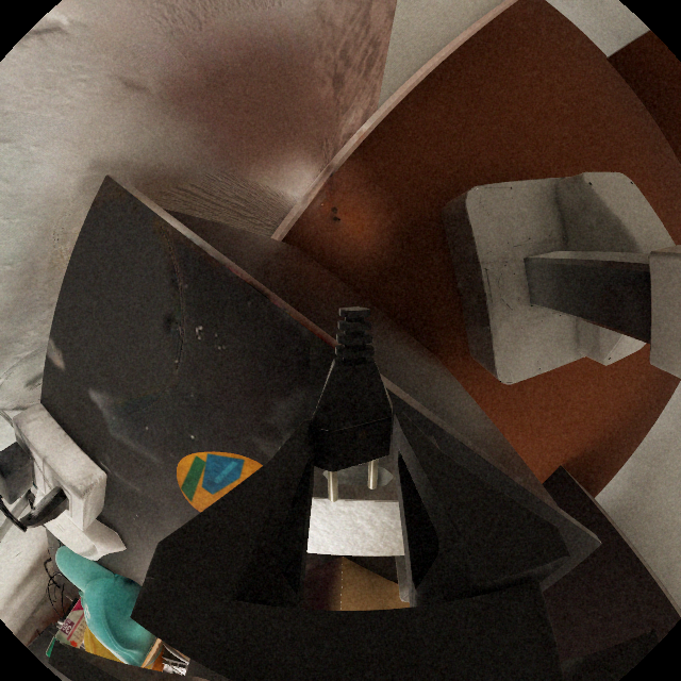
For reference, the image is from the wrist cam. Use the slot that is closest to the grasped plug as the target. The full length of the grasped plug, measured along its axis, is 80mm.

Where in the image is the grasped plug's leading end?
(353, 494)
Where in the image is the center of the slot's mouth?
(358, 475)
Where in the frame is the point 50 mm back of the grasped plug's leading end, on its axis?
(354, 391)
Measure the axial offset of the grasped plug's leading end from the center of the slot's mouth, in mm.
3.4 mm
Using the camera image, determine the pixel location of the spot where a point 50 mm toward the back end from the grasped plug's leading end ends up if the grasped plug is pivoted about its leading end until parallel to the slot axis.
(363, 393)
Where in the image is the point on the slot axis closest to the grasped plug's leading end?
(359, 470)
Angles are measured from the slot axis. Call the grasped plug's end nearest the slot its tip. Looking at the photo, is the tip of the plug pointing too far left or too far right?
It's pointing too far right.
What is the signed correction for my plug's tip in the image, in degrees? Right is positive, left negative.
-4°
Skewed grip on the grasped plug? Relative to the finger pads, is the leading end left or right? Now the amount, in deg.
Left, 1°
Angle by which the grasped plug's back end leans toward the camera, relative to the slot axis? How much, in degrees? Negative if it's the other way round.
-1
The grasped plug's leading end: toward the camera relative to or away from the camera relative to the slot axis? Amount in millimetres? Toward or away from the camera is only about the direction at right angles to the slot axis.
Toward, 18.2 mm
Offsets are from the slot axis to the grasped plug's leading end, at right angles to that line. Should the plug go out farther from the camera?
Yes
